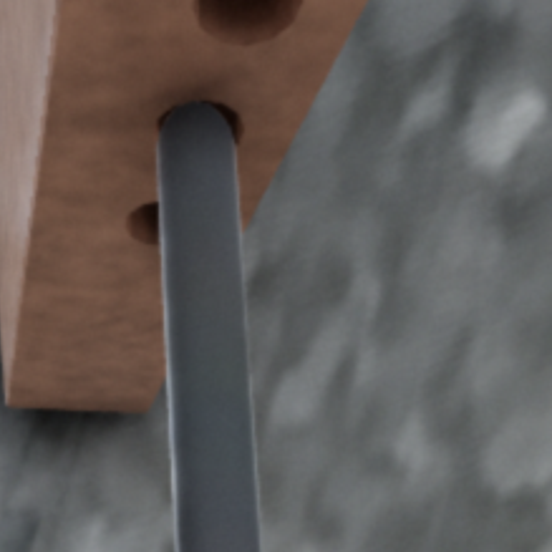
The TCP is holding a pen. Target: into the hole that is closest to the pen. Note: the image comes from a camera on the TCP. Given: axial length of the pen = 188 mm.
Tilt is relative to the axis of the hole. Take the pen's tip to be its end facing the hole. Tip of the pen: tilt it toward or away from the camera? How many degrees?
Toward, 16.2°
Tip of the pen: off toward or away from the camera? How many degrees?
Away, 16.2°
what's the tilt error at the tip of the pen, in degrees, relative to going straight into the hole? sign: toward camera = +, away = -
-16.2°
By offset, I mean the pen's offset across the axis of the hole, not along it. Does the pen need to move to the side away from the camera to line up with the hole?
Yes
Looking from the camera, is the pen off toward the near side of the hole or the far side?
Near side
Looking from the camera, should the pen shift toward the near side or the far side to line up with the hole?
Far side
